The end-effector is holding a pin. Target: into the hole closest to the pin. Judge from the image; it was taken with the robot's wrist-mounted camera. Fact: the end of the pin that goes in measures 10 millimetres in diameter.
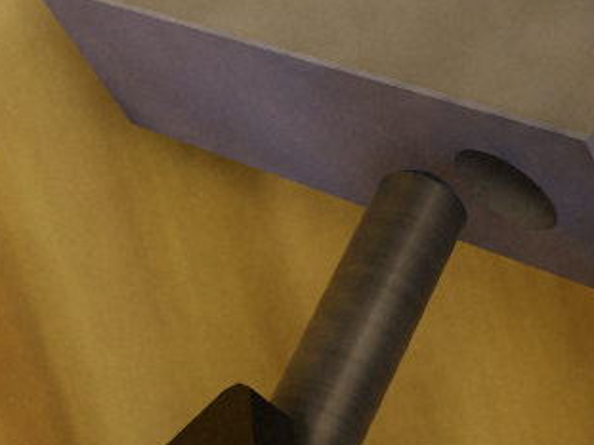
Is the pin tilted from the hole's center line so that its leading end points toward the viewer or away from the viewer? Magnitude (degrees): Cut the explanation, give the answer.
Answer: 8.2° away
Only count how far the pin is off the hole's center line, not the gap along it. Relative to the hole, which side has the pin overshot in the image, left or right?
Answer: Left
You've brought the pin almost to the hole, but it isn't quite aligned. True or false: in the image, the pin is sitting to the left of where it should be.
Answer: True
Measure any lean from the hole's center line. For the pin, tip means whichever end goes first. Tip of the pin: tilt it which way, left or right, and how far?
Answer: 9.2° to the right
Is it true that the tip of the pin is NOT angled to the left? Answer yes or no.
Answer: no
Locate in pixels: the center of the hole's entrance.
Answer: (505, 190)
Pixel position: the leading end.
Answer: (428, 190)
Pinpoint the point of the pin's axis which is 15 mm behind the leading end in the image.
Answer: (371, 305)
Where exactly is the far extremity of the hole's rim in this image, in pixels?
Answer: (490, 208)
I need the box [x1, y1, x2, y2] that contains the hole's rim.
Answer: [454, 149, 557, 230]
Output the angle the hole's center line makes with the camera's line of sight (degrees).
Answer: 66.5
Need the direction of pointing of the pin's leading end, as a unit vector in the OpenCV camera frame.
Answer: [0.43, -0.74, 0.51]
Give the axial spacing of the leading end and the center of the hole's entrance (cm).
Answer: 0.5
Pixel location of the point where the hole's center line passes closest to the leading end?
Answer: (479, 225)
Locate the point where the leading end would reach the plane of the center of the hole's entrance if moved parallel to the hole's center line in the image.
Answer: (453, 156)
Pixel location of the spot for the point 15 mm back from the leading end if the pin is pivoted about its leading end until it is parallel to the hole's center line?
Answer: (347, 299)
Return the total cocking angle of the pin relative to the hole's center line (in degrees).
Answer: 12.3
